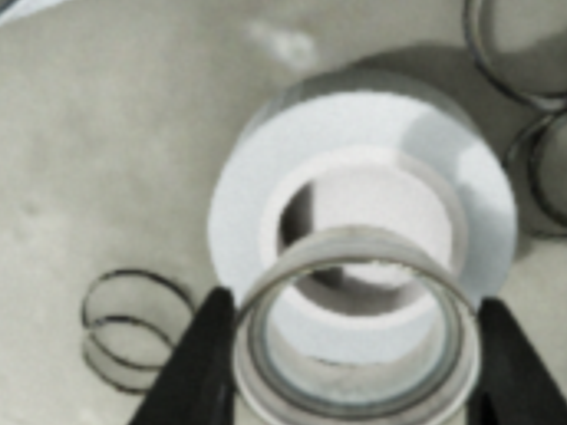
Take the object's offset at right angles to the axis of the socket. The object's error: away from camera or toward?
Toward the camera.
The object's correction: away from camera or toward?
Away from the camera.
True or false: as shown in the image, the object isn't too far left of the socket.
False
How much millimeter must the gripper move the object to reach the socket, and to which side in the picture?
2.3 mm to the right
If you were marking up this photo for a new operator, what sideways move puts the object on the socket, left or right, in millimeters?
Right, 2.3 mm
